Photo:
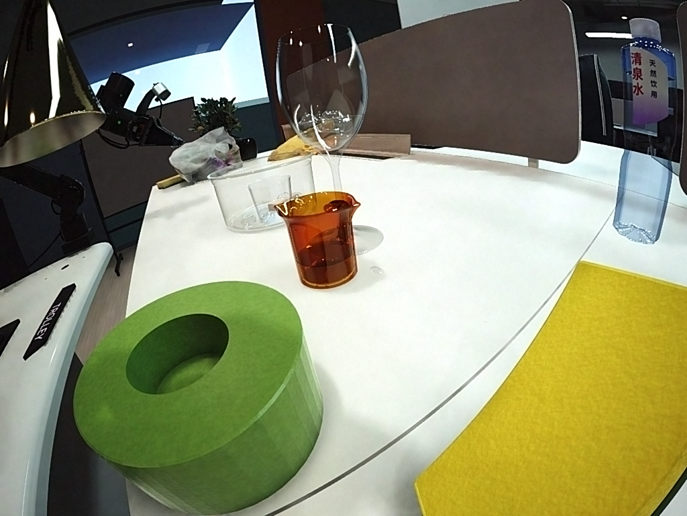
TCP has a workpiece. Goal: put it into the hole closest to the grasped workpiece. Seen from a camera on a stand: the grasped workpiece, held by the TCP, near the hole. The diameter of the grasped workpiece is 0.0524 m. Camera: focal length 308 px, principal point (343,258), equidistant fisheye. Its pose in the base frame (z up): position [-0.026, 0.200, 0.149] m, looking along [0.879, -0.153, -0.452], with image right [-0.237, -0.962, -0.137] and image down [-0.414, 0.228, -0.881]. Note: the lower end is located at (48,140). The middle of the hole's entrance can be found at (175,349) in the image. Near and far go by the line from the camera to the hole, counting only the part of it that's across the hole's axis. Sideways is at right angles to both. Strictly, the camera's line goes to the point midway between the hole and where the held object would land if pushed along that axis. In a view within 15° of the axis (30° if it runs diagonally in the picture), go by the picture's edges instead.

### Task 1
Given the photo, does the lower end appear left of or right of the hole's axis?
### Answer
left

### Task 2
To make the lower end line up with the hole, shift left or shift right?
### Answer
right

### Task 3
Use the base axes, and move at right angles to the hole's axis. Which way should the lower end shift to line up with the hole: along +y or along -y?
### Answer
-y

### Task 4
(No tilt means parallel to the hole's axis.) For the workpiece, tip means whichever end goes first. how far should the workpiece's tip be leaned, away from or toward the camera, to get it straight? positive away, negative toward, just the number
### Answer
+4°

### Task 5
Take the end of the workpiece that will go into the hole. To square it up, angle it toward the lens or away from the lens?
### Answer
Away from the lens

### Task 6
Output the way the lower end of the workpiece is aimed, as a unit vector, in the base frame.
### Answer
[-0.07, -0.04, -1.00]

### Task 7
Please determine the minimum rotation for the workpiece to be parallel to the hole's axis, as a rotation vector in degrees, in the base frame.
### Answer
[2, -4, 0]

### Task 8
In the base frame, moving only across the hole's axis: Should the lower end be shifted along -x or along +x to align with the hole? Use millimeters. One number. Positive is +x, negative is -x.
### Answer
-2.5
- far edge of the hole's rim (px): (158,326)
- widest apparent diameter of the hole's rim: 112 px
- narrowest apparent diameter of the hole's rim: 66 px
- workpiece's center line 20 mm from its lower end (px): (40,94)
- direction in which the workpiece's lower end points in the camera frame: [0.19, 0.90, 0.40]
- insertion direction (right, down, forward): [0.14, 0.88, 0.45]
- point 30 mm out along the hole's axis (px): (146,293)
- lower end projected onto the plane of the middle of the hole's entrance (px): (136,353)
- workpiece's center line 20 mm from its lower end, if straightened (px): (40,93)
